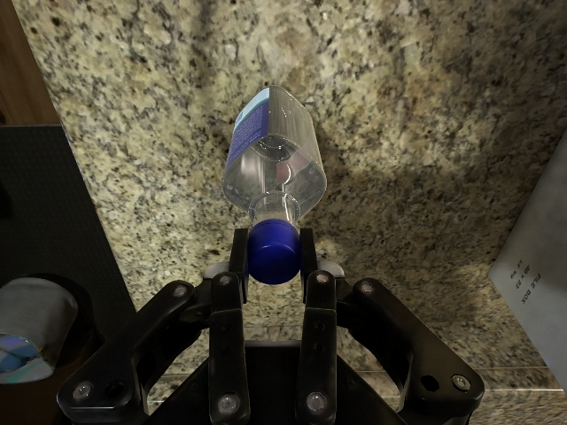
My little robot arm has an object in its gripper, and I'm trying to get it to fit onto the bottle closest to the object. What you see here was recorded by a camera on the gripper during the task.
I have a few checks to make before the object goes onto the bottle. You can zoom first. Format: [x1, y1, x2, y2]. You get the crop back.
[200, 190, 300, 290]
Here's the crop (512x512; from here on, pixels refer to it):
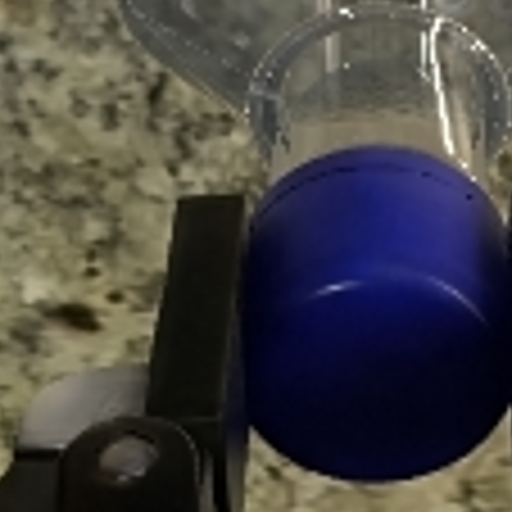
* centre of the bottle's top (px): (379, 222)
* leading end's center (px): (375, 259)
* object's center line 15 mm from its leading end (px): (374, 344)
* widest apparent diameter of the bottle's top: 223 px
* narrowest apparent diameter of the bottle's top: 170 px
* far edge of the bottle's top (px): (379, 306)
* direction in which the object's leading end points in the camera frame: [-0.02, -0.52, 0.85]
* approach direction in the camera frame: [-0.02, -0.59, 0.81]
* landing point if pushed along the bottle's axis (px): (375, 235)
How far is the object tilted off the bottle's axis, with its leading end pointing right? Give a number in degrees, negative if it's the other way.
0.3
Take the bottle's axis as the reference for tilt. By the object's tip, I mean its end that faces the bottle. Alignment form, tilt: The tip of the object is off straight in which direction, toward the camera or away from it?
The tip is off straight by 4.7° away from the camera.
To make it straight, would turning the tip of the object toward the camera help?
Yes
